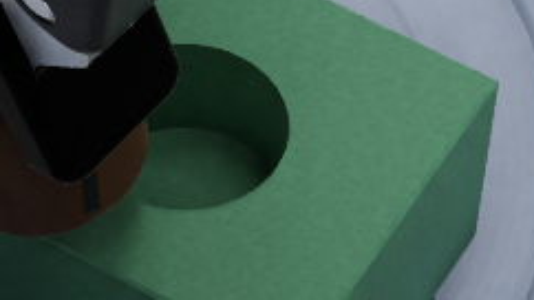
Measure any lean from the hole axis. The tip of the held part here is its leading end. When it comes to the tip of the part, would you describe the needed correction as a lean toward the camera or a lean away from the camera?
Away

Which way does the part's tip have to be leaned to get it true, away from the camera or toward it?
Away

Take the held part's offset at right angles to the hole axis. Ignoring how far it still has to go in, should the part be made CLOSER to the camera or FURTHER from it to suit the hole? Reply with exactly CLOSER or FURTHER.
FURTHER

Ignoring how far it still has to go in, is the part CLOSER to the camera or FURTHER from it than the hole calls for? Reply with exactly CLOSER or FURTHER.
CLOSER

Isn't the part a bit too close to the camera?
Yes

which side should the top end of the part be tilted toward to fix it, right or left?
right

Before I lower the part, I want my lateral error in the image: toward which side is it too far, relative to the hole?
The left.

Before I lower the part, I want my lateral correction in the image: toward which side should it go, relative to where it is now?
The right.
